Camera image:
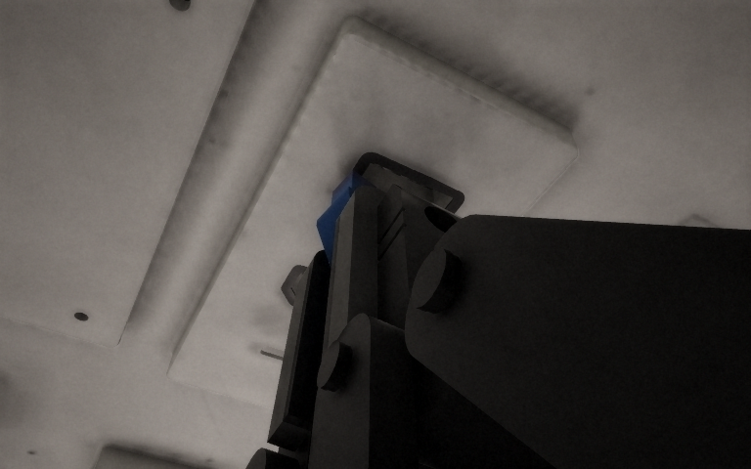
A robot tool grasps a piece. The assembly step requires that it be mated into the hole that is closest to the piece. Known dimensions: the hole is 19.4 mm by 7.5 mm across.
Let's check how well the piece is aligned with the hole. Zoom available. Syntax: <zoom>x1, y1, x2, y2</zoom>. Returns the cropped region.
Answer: <zoom>280, 100, 530, 350</zoom>
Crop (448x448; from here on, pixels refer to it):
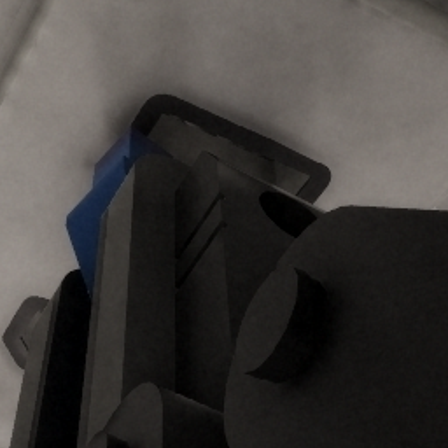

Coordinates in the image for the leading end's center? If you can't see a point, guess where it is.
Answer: (176, 191)

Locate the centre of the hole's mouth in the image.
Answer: (223, 167)

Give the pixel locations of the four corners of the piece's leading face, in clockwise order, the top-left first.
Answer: (130, 125), (256, 216), (218, 252), (94, 165)

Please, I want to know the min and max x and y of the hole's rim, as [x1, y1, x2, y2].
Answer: [132, 110, 313, 219]

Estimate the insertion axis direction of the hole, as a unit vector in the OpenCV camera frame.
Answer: [0.02, -0.68, 0.73]

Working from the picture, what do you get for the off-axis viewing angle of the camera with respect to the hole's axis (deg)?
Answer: 39

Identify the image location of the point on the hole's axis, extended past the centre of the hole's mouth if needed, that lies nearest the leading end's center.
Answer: (224, 189)

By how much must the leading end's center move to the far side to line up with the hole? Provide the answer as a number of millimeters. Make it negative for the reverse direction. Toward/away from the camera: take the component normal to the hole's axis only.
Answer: 0

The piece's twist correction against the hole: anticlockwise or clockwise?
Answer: The twist correction is anticlockwise.

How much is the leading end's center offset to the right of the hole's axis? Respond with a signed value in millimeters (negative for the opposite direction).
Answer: -5

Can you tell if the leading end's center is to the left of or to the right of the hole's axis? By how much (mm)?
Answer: 5 mm left

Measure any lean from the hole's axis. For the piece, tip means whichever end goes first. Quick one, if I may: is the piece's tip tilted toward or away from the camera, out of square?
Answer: Away

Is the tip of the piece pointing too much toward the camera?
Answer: No
